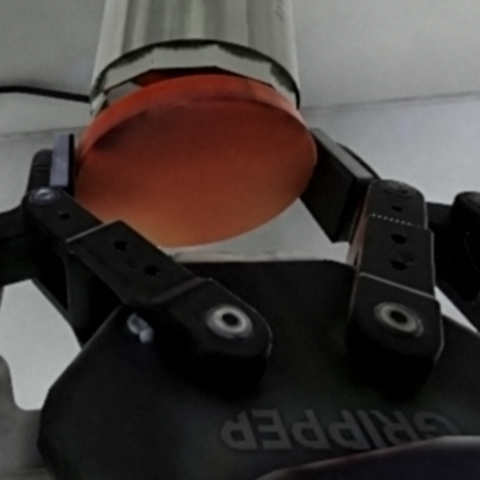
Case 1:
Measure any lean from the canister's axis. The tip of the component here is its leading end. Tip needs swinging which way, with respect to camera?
Toward the camera.

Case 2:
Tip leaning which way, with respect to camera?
Away from the camera.

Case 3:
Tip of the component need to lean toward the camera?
Yes

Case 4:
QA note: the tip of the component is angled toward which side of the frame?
Left

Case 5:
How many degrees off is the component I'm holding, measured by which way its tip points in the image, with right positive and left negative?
-12°

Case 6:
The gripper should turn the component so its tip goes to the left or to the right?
So the tip goes to the right.
